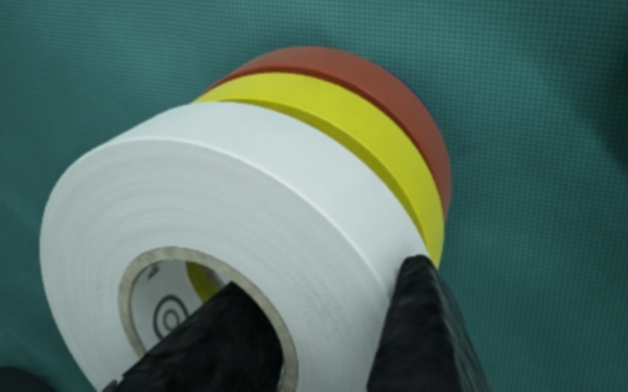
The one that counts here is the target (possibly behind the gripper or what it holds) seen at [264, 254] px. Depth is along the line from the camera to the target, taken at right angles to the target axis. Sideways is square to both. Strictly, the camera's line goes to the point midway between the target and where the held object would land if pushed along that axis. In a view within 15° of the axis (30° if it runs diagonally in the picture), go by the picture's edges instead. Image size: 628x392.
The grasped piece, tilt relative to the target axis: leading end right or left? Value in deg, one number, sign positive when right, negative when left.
+4

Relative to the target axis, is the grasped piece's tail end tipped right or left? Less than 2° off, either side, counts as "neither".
left

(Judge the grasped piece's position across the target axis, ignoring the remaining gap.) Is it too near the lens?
Yes

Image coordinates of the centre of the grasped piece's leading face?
[251, 280]

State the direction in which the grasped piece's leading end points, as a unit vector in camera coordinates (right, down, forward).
[0.43, -0.39, 0.82]

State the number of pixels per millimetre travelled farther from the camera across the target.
3.3

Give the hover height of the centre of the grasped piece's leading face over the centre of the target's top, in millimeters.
15.8

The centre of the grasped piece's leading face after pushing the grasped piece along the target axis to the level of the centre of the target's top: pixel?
[279, 241]
